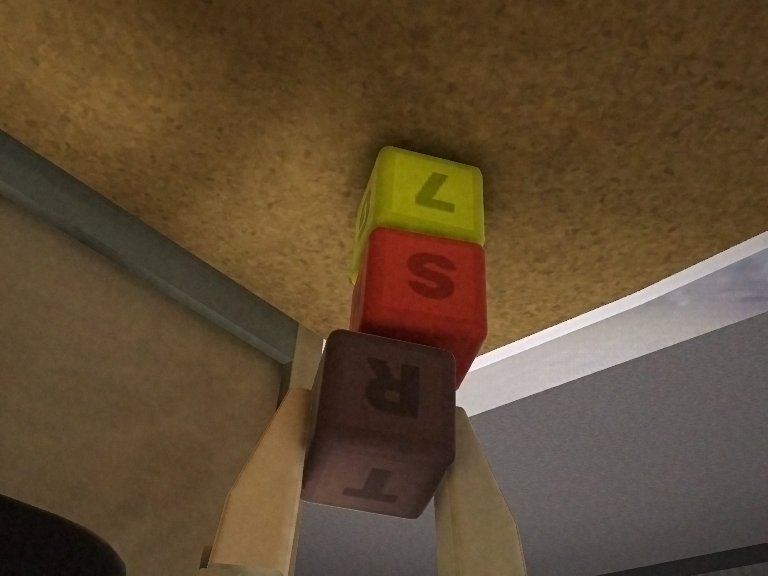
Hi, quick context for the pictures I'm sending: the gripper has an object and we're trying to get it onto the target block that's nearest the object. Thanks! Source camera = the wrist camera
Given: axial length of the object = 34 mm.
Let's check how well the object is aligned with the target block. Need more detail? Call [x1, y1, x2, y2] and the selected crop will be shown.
[180, 216, 540, 576]
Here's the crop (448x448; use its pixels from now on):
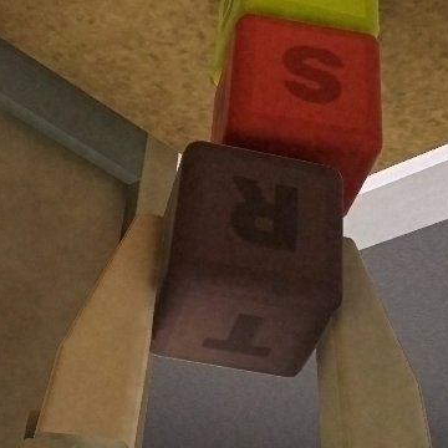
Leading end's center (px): x=249, y=193
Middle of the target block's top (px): x=290, y=181
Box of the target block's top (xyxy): [207, 129, 381, 226]
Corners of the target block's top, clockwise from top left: x=232, y=129, x=381, y=153, x=340, y=226, x=207, y=206
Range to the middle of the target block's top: 22.1 cm
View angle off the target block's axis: 57°
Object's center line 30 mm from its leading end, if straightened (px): x=241, y=320
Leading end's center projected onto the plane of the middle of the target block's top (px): x=250, y=178
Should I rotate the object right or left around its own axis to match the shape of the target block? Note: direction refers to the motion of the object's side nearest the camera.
Left
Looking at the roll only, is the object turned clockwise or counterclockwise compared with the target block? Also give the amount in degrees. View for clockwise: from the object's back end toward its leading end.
Clockwise, 2°
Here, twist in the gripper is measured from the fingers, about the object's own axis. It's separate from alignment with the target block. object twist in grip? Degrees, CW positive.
+7°
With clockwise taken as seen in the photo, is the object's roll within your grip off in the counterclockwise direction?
No
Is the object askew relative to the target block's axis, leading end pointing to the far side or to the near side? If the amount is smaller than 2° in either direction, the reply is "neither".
Far side
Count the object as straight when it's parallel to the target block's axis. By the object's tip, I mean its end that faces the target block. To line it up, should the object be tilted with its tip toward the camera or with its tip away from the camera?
Tilt it 5° with its tip toward the camera.
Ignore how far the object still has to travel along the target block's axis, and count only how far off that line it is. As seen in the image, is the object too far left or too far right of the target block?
Too far left
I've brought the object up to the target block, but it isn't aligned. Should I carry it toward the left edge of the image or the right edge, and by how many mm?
The right edge, 9.0 mm
